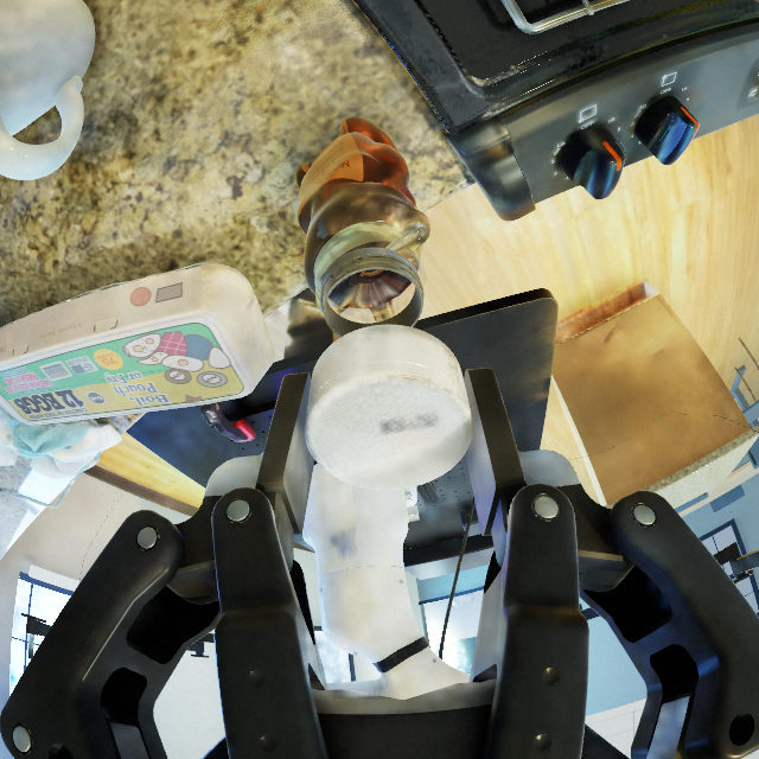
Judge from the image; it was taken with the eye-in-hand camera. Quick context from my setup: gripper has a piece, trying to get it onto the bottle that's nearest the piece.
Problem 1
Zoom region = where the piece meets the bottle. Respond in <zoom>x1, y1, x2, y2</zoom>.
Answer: <zoom>230, 190, 560, 520</zoom>
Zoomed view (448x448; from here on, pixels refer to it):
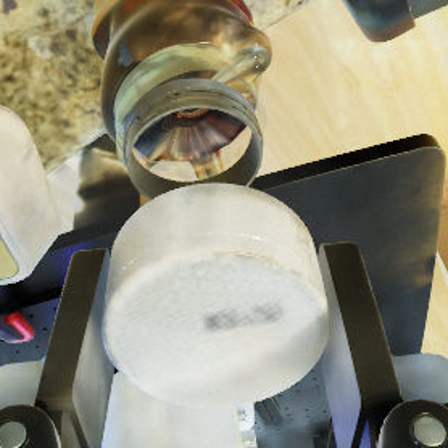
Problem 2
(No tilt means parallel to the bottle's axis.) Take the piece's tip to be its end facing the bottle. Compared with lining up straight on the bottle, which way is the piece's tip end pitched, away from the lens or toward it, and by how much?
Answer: Away from the lens, 13°
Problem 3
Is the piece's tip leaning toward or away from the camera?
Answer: It's leaning away from the camera.
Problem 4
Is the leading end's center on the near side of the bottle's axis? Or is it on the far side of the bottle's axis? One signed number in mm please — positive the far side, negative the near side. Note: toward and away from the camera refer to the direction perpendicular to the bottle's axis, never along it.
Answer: 0.2
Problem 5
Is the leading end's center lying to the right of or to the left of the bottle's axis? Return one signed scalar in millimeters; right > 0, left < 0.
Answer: 0.0
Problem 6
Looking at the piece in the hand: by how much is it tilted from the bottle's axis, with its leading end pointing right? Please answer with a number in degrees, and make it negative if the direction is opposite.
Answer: 4
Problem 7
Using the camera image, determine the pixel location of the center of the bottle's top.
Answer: (195, 161)
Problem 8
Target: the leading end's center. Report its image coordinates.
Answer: (213, 272)
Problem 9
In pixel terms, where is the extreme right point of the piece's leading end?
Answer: (315, 260)
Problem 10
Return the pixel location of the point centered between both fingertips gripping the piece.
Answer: (214, 282)
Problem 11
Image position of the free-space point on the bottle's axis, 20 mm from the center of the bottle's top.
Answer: (205, 221)
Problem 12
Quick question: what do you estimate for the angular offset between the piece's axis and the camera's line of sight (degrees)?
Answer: 39°
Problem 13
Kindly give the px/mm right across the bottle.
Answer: 4.2
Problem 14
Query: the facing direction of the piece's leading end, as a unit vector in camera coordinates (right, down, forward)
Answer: [-0.01, -0.61, 0.79]
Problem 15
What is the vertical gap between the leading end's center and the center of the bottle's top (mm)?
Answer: 33.5 mm
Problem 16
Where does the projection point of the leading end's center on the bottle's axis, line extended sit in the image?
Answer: (213, 271)
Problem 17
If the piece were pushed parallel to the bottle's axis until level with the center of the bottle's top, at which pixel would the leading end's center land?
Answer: (195, 162)
